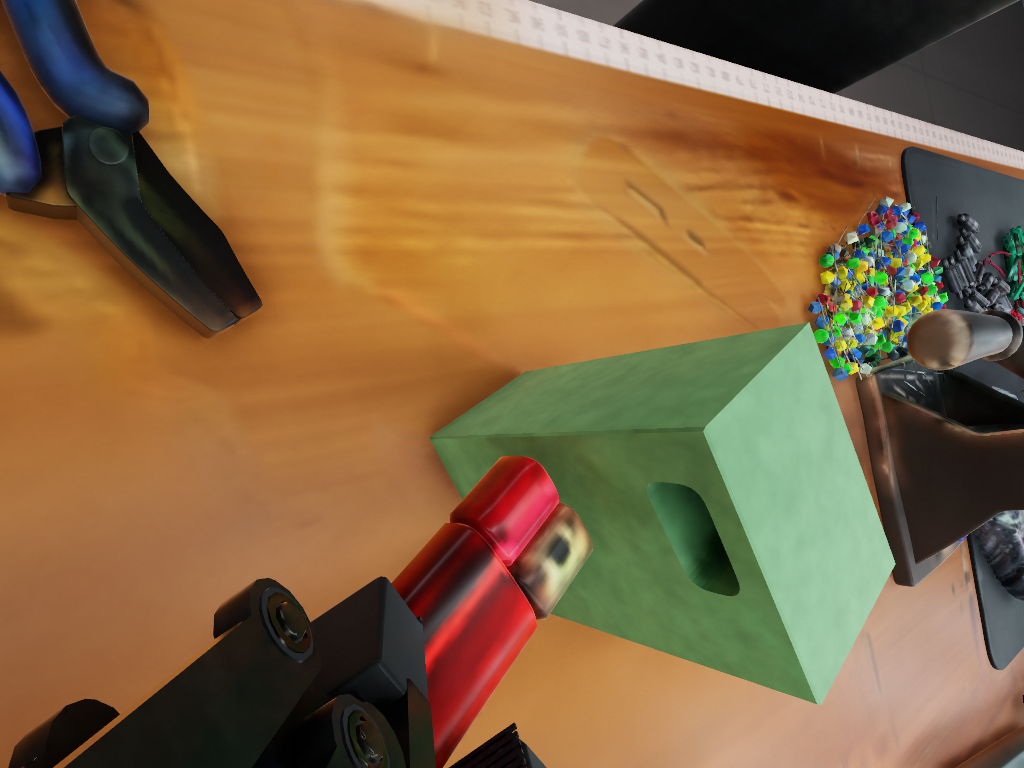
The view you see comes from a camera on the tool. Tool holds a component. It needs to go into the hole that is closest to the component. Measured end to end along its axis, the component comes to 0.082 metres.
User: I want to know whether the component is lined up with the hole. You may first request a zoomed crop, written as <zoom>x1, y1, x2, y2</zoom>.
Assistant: <zoom>270, 188, 850, 768</zoom>
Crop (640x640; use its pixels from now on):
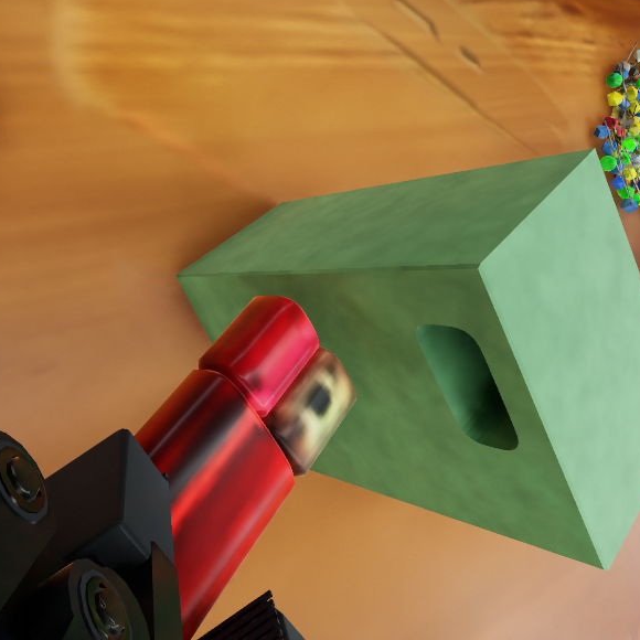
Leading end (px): (311, 343)
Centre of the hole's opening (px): (466, 387)
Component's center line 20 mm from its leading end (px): (230, 447)
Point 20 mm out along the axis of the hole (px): (386, 482)
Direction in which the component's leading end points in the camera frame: [0.57, -0.57, 0.59]
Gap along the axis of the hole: 11.6 mm
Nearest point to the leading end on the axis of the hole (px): (422, 439)
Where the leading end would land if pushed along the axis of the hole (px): (358, 301)
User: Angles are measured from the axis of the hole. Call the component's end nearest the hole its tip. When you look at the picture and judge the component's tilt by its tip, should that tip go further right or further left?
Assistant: The tip should go further right.
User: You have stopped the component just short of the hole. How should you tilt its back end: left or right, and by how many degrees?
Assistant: Left, 9.1°
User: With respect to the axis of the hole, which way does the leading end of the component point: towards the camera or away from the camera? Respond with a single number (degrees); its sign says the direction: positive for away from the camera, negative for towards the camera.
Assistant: 0.0
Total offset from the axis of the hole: 20.6 mm
